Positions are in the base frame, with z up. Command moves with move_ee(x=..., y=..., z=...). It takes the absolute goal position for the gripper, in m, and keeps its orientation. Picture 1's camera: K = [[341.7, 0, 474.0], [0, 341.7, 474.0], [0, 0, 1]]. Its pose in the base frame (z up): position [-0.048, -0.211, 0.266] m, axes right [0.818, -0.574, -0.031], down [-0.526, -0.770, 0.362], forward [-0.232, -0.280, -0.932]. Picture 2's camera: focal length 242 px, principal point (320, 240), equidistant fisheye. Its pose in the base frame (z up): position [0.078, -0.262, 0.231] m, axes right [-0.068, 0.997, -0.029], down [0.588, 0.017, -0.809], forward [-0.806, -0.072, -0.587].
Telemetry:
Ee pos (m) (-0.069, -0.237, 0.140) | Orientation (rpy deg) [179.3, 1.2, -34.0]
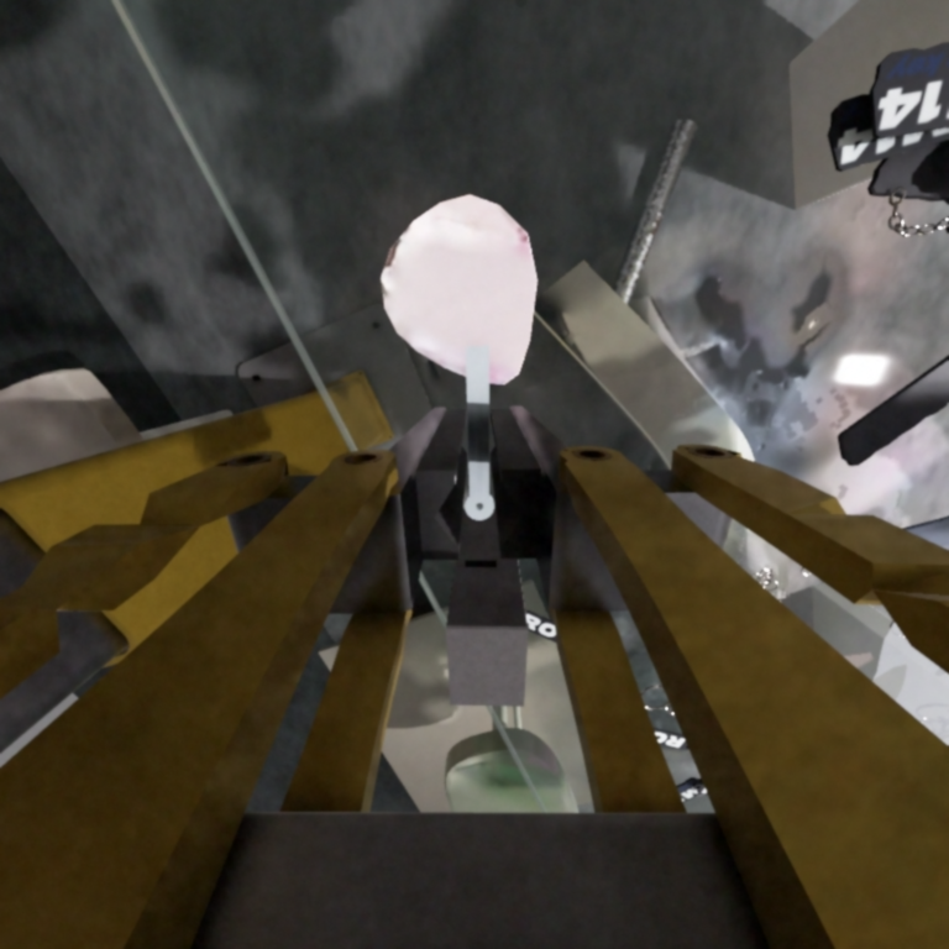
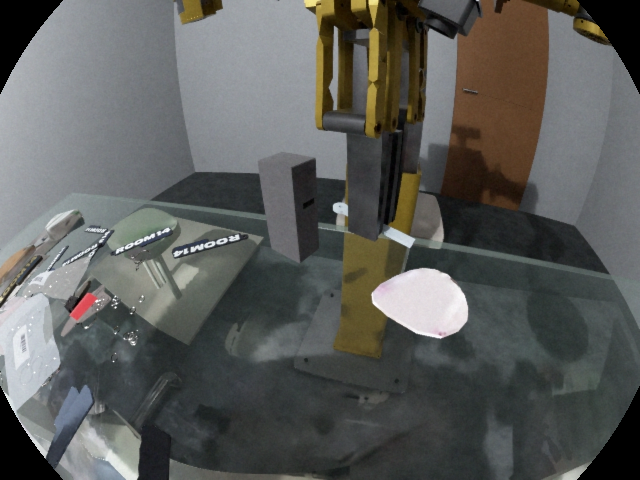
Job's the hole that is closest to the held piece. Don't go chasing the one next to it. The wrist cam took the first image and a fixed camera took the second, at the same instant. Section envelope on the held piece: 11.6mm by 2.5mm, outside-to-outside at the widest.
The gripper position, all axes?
(-0.069, -0.237, 0.140)

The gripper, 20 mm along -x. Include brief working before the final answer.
Now at (-0.069, -0.237, 0.140)
Move by (-0.020, 0.000, 0.000)
x: -0.069 - 0.020 = -0.089
y: -0.237 + 0.000 = -0.237
z: 0.140 + 0.000 = 0.140
=> move_ee(x=-0.089, y=-0.237, z=0.140)
